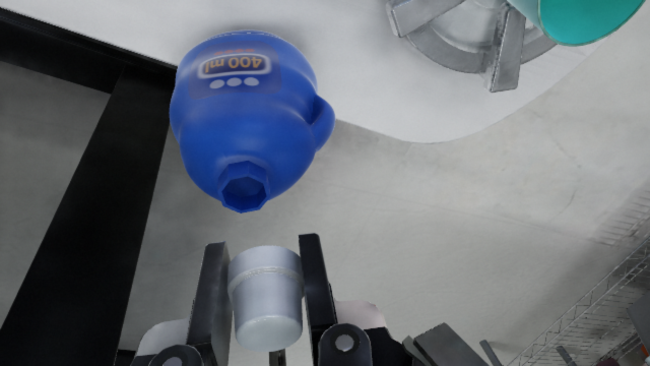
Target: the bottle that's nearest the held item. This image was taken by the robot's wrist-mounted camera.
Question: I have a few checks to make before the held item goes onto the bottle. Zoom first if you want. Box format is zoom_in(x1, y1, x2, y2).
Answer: zoom_in(140, 76, 430, 366)
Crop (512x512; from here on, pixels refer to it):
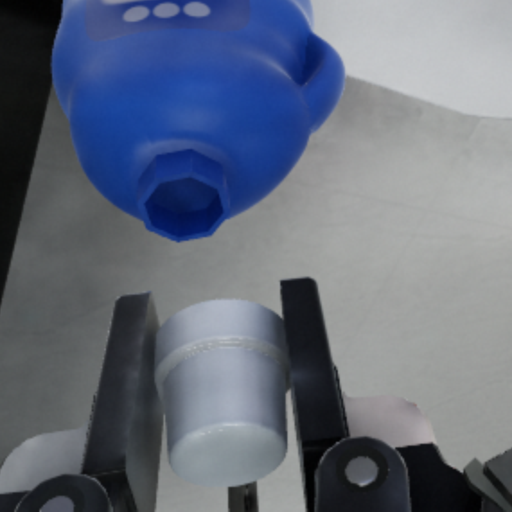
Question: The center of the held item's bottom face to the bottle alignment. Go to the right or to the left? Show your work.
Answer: Leading end at (222, 342), bottle at (184, 208)
Gap along the axis ≈ 33.4 mm
Pushed straight on, it lands at (215, 223)
Its miss has a component of 31.0 px to the right
Scale that way ≈ 4.69 px/mm
Offset = 31.0 / 4.69 = 6.6 mm
So: left
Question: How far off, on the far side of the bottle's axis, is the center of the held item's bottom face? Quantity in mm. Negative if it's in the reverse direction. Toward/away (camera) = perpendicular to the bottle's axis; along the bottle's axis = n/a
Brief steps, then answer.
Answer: Leading end at (222, 342), bottle at (184, 208)
Gap along the axis ≈ 33.4 mm
Pushed straight on, it lands at (215, 223)
Its miss has a component of 15.9 px further from the camera
Scale that way ≈ 3.51 px/mm
Offset = 15.9 / 3.51 = 4.5 mm
So: 4.5
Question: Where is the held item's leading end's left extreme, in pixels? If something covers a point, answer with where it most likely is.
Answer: (153, 347)
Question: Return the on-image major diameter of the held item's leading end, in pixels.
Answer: 136 px
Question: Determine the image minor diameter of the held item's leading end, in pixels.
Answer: 85 px
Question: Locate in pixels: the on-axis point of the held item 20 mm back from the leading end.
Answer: (228, 439)
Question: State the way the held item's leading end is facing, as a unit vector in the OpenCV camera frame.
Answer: [-0.15, -0.65, 0.75]
